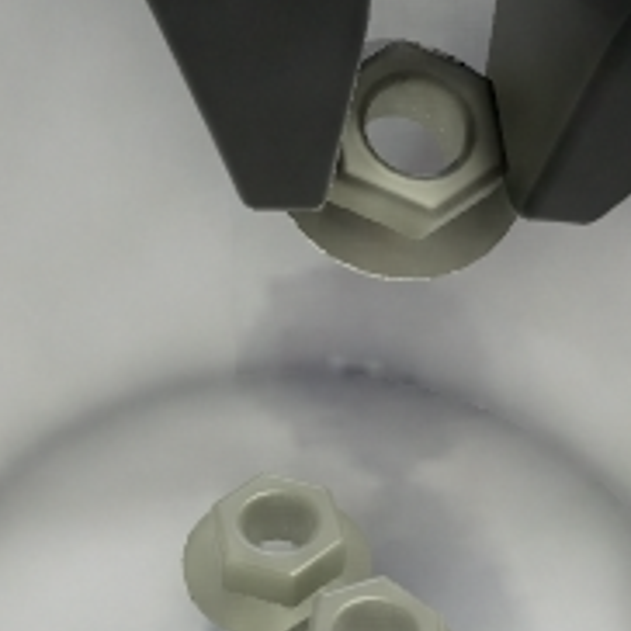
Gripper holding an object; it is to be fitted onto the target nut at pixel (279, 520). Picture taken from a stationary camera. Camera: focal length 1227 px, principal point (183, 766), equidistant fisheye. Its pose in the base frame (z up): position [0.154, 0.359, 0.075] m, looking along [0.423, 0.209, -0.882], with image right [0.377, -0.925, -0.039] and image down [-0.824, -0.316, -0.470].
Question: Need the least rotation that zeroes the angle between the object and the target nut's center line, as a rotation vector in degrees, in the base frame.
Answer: [-17, 33, 0]

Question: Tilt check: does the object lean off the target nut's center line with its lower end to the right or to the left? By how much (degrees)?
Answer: Left, 7 degrees

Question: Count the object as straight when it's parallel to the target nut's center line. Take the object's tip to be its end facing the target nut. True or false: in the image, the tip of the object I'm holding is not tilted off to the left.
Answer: False

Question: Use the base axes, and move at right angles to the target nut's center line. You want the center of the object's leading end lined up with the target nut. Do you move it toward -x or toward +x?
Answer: -x

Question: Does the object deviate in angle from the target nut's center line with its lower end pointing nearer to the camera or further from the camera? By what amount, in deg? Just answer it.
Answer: Further, 36 degrees

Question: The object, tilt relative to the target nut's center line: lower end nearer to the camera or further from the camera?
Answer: Further

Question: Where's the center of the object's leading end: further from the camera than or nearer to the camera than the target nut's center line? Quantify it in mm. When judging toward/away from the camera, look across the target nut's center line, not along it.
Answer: Further, 1.9 mm

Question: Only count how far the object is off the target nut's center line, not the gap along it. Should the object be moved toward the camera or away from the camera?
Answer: toward the camera

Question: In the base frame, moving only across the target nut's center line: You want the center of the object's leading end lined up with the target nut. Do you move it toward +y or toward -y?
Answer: +y

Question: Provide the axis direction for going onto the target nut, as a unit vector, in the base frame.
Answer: [0.00, 0.00, -1.00]
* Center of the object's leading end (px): (397, 159)
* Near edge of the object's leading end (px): (378, 280)
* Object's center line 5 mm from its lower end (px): (415, 127)
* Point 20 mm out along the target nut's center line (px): (286, 303)
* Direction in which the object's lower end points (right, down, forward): [-0.02, -0.15, 0.99]
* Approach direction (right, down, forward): [0.04, 0.47, 0.88]

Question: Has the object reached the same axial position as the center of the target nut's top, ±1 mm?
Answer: No
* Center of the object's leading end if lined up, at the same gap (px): (290, 170)
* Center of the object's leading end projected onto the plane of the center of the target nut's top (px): (359, 507)
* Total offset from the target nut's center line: 5.9 mm
